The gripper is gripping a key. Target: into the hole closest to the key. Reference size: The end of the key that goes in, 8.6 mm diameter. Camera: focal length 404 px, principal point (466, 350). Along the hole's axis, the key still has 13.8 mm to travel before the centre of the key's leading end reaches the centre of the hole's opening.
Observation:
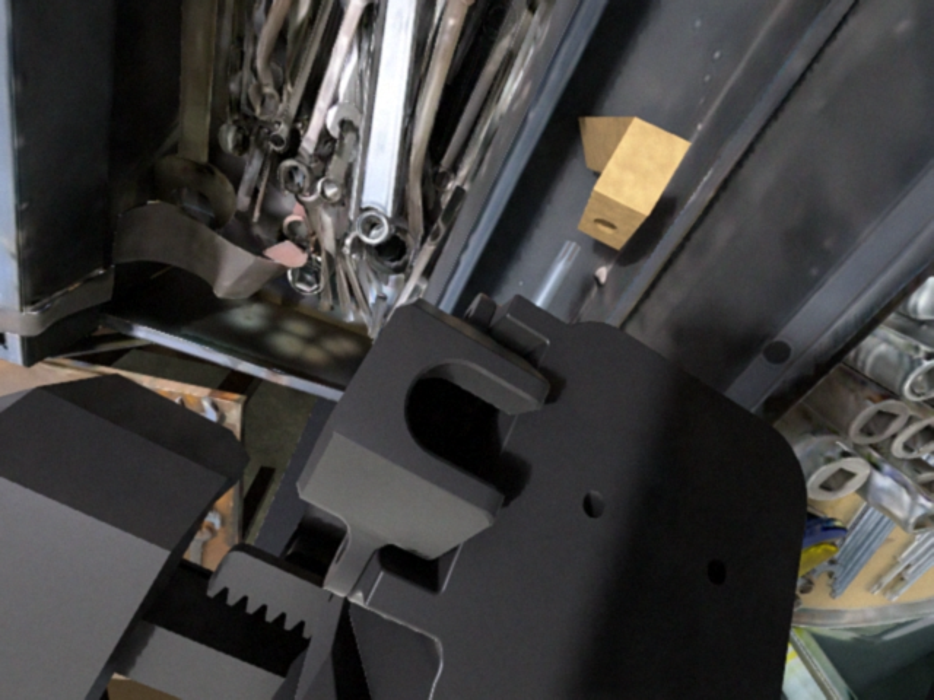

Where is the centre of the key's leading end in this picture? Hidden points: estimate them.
(573, 244)

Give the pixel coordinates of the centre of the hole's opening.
(606, 226)

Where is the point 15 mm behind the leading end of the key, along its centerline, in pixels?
(556, 274)

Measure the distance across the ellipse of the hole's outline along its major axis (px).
28

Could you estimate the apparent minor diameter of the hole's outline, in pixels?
11

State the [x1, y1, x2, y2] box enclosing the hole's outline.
[593, 218, 618, 234]

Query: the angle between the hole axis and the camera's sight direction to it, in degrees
69

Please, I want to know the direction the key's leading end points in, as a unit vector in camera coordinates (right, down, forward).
[0.51, -0.86, 0.04]

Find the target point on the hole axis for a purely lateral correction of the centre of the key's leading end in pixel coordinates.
(589, 254)

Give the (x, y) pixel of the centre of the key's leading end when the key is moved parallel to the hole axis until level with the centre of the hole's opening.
(590, 216)

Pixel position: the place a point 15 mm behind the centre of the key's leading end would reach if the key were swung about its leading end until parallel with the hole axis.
(556, 275)
